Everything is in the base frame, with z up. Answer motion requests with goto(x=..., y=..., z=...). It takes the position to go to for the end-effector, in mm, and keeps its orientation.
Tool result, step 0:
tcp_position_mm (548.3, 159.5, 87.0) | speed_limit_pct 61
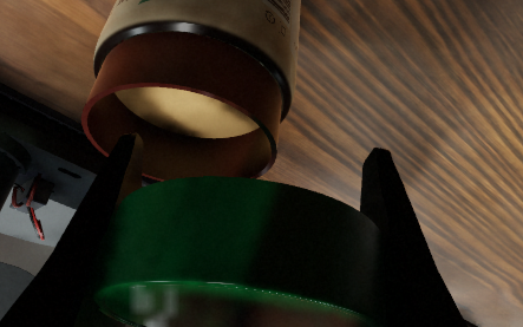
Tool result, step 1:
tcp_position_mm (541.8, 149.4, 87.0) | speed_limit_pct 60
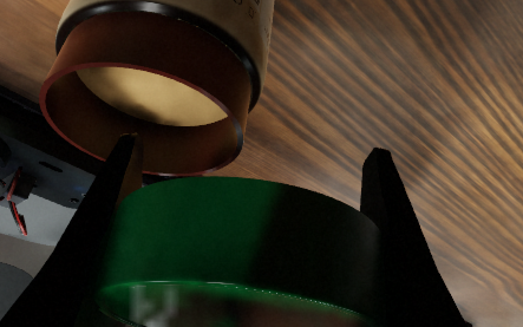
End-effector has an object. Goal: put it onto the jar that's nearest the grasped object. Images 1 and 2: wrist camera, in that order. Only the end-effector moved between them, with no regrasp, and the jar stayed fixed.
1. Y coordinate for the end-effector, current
149.4

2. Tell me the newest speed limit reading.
60%

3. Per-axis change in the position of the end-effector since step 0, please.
(-6.5, -10.1, 0.0)

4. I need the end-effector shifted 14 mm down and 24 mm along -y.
goto(x=541.8, y=125.4, z=73.0)
